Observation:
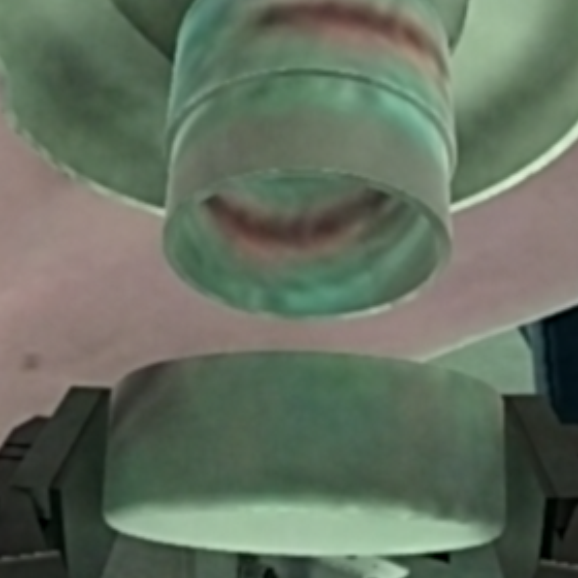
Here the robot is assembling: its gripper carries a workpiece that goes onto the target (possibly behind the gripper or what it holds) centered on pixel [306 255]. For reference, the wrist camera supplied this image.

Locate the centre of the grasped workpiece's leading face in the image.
(307, 404)
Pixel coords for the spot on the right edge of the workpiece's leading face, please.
(499, 408)
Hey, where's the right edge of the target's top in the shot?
(452, 258)
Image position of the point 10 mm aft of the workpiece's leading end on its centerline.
(305, 473)
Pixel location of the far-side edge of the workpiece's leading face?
(305, 442)
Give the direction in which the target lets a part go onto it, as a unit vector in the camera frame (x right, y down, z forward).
[0.02, -0.84, 0.55]
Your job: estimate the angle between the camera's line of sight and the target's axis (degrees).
59°
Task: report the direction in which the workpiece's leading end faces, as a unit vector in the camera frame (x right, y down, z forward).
[0.03, -0.91, 0.41]
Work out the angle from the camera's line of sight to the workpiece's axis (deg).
76°
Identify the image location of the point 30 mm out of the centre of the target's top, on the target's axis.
(301, 435)
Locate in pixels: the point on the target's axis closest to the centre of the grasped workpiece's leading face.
(302, 409)
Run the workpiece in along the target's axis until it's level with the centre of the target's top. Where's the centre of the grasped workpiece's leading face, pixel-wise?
(311, 248)
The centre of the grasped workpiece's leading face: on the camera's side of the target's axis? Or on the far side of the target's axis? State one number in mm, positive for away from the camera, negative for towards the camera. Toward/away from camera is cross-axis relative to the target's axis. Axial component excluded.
-1.9
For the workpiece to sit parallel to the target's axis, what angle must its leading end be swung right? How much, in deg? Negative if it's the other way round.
0
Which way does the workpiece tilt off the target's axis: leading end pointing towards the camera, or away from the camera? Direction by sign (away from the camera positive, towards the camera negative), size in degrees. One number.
-9
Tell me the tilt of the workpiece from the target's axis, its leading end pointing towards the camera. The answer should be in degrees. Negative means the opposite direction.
9
